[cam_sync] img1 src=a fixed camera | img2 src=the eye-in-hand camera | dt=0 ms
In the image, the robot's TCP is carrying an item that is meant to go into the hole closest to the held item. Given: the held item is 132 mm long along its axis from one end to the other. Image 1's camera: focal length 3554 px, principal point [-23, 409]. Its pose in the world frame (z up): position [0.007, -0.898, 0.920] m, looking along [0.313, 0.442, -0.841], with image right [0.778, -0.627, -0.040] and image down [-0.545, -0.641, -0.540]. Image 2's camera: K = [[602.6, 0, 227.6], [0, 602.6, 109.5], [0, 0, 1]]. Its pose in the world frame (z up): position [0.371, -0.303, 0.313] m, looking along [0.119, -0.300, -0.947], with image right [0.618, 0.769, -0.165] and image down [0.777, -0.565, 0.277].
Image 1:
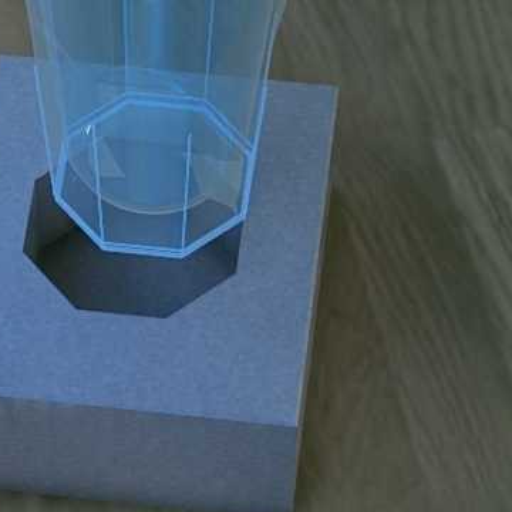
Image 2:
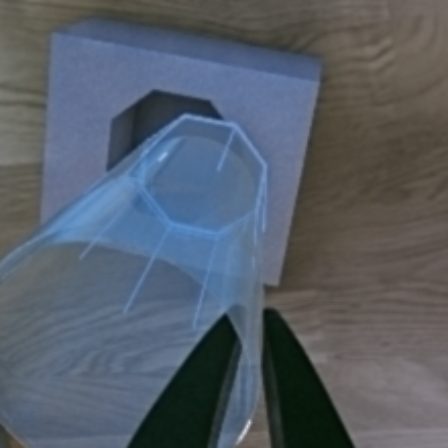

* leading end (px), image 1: [154, 179]
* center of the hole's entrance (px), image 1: [134, 226]
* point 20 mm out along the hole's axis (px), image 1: [134, 186]
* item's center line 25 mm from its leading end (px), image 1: [155, 128]
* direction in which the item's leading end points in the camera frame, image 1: [0.03, 0.55, 0.83]
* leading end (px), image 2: [202, 175]
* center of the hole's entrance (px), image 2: [173, 158]
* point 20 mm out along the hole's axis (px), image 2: [161, 174]
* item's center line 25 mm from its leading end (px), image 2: [191, 198]
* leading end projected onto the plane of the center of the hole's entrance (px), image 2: [203, 173]
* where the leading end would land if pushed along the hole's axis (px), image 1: [154, 185]
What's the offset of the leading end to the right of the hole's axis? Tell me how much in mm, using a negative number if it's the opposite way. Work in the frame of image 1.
6.0
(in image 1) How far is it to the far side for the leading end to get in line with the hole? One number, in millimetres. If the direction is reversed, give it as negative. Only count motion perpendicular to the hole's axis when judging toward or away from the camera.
-15.1
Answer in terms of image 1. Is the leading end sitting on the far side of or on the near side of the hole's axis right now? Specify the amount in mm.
15.1 mm to the far side
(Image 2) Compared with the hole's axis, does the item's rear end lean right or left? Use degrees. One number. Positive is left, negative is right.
-0.6
